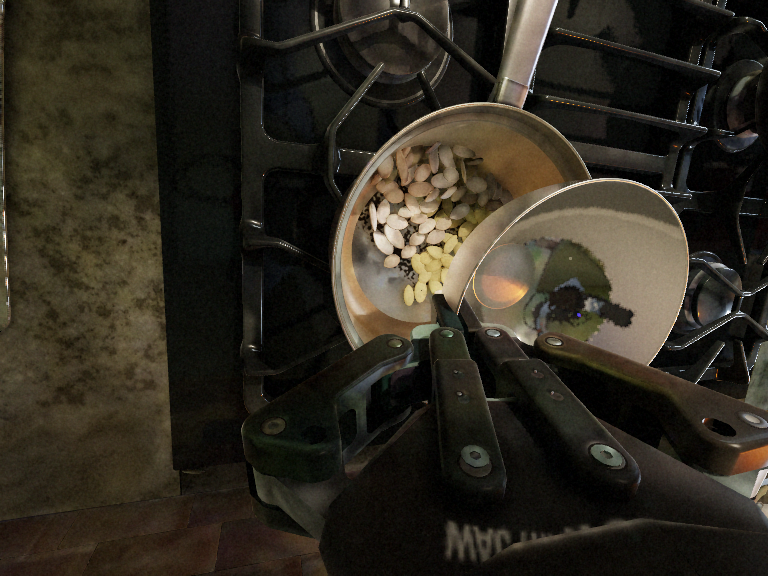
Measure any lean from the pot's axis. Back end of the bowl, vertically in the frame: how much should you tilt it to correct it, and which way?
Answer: 8°, up
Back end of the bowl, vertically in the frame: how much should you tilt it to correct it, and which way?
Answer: 8°, up
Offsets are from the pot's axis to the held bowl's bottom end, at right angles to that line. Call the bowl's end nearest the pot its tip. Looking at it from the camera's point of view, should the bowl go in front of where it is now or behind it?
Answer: front
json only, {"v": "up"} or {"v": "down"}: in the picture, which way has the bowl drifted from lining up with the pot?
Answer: {"v": "down"}
